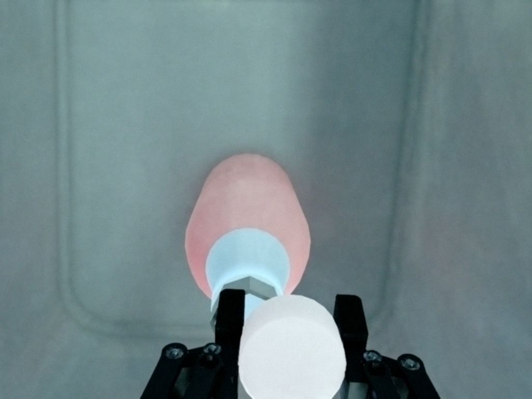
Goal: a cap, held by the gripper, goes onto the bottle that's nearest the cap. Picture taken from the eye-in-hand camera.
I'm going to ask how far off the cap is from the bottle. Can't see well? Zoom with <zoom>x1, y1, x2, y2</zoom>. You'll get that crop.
<zoom>190, 149, 440, 399</zoom>
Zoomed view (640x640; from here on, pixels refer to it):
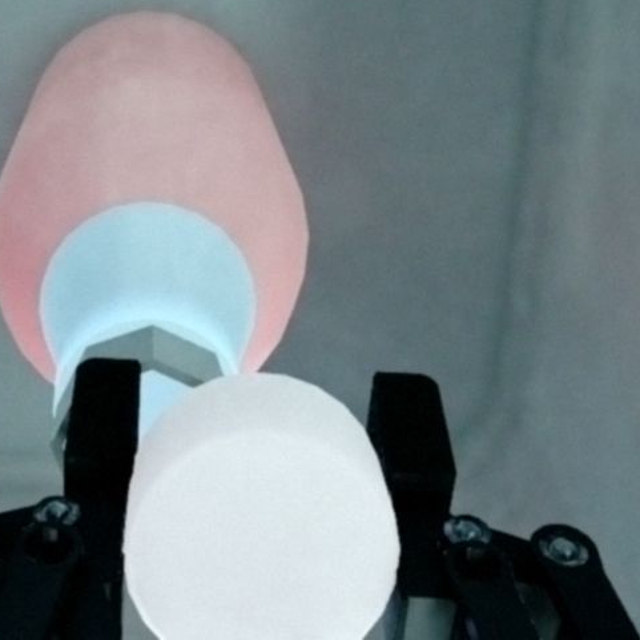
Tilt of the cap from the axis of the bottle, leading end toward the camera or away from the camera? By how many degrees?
Away, 1.3 degrees
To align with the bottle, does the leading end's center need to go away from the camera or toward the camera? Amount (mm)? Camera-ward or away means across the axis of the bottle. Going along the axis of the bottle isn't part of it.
0 mm
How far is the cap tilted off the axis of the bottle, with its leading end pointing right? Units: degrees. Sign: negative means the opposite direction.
1.7
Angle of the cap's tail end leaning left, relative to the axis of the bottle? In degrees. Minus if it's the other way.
1.7
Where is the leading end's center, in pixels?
[255, 492]
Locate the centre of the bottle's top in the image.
[147, 450]
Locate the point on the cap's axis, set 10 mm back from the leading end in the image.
[259, 531]
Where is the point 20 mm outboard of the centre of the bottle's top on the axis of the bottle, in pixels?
[146, 524]
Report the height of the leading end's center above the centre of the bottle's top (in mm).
15 mm
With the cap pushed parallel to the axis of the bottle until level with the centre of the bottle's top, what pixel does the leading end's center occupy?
[246, 439]
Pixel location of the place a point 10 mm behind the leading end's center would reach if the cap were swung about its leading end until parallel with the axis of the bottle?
[261, 533]
